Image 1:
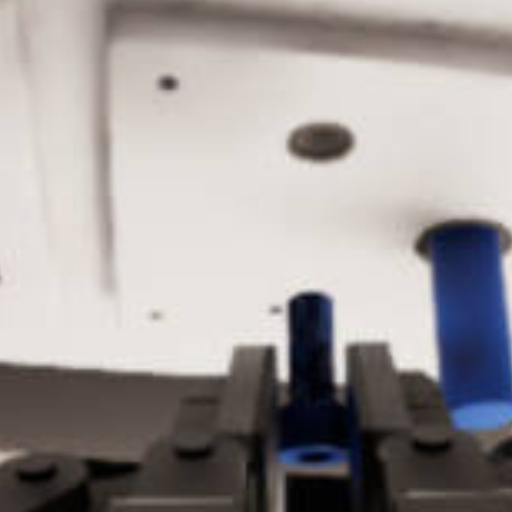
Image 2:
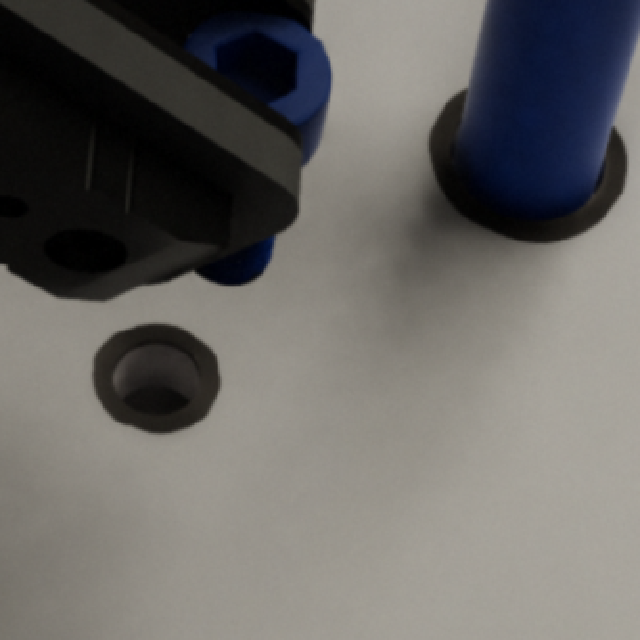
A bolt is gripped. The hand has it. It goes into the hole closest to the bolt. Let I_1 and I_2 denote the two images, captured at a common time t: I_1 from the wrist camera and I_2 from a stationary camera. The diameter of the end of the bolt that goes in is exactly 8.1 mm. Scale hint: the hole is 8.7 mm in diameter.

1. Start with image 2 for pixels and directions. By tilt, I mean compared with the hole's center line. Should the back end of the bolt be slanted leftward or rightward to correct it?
It should be slanted leftward.
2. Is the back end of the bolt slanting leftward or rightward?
It slants rightward.
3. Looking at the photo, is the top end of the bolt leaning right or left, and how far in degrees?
Right, 3°
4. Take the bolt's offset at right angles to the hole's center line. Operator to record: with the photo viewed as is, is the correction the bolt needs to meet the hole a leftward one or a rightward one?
Leftward
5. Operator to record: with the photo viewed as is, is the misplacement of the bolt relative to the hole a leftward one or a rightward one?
Rightward
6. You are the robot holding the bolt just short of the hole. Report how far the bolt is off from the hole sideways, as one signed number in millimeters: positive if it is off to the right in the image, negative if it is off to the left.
+6 mm
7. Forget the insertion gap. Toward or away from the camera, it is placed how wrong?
Too much toward the camera
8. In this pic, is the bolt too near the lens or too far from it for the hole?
Too near
